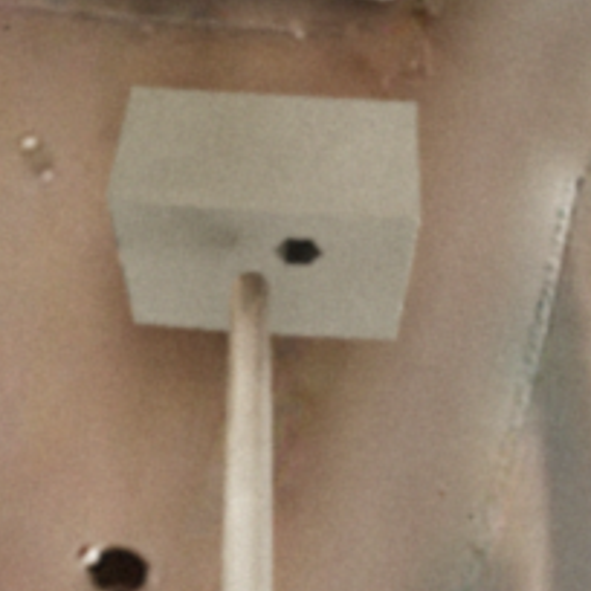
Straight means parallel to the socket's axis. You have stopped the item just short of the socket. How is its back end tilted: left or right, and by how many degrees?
Right, 4.1°

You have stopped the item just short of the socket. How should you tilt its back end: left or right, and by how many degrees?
Left, 4.1°

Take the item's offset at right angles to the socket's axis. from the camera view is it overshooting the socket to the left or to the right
to the left

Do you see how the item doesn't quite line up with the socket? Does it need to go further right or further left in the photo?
It needs to go further right.

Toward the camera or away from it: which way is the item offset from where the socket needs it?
Toward

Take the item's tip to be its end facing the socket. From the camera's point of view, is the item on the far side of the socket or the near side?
The near side

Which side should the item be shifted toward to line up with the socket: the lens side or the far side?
the far side

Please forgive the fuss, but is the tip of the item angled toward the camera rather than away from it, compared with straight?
No
